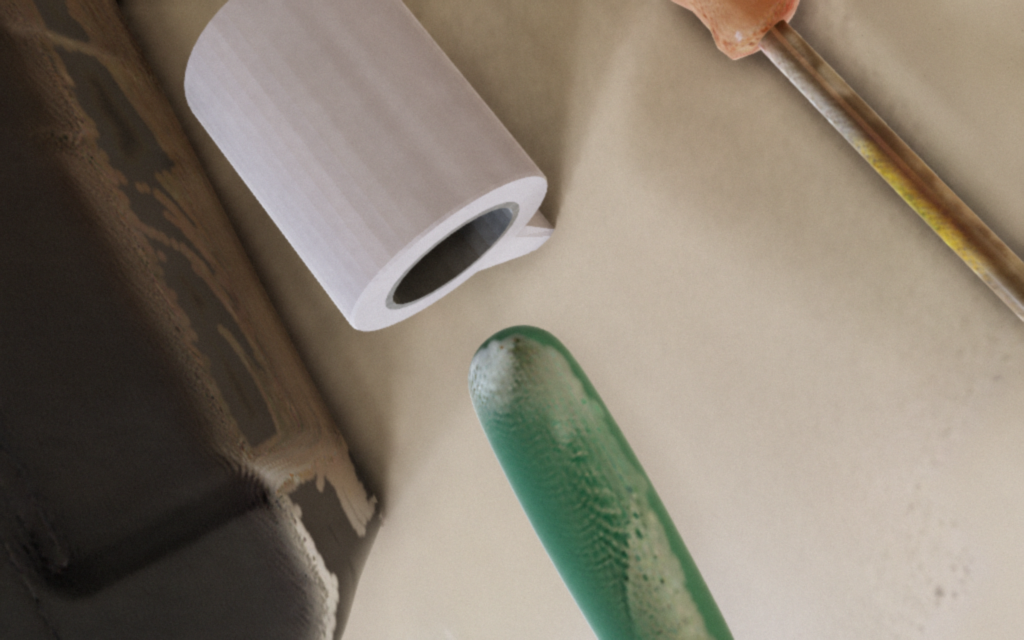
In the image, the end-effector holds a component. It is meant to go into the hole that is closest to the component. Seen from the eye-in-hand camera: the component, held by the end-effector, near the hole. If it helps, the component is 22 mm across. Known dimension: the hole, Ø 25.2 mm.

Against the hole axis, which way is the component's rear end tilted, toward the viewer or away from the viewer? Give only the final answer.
toward
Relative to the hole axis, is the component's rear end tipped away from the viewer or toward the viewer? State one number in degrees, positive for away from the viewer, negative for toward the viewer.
-8
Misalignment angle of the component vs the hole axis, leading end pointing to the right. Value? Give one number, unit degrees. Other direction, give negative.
+8
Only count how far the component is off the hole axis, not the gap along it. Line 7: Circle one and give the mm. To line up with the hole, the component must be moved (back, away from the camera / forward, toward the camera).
Forward, toward the camera, 15.2 mm
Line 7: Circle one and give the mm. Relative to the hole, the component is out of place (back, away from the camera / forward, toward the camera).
Back, away from the camera, 15.2 mm
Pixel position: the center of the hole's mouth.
(453, 257)
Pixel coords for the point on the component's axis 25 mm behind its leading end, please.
(564, 452)
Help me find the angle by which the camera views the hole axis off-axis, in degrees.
76
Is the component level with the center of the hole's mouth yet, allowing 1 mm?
no
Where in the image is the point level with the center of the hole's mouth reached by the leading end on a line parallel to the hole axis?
(455, 281)
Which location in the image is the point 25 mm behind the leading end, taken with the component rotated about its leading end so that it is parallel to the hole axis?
(580, 441)
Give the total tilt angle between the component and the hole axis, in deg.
11
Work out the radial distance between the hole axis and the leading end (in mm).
15.4
